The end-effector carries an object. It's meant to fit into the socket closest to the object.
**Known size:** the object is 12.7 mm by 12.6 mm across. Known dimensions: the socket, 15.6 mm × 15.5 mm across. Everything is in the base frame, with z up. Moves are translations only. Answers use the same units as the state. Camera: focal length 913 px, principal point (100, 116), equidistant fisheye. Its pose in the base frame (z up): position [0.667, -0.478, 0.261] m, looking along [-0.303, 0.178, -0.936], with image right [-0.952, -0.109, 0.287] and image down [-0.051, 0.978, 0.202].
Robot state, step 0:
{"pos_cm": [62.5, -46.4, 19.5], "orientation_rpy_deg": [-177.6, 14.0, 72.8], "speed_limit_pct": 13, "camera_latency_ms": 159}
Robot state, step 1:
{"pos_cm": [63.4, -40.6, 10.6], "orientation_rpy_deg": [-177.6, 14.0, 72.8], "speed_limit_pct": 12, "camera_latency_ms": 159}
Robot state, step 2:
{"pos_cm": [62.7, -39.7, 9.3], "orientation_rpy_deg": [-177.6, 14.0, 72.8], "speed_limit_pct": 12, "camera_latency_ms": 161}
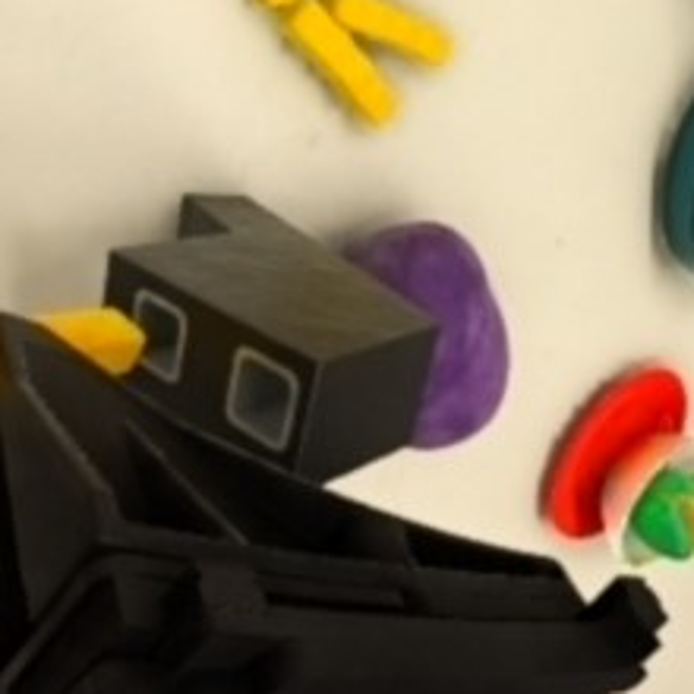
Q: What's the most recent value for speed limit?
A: 12%
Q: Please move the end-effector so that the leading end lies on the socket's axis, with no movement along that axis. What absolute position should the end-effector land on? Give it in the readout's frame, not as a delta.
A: [62.7, -39.6, 9.3]
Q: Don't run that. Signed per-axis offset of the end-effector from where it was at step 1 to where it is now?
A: [-0.7, 0.9, -1.3]
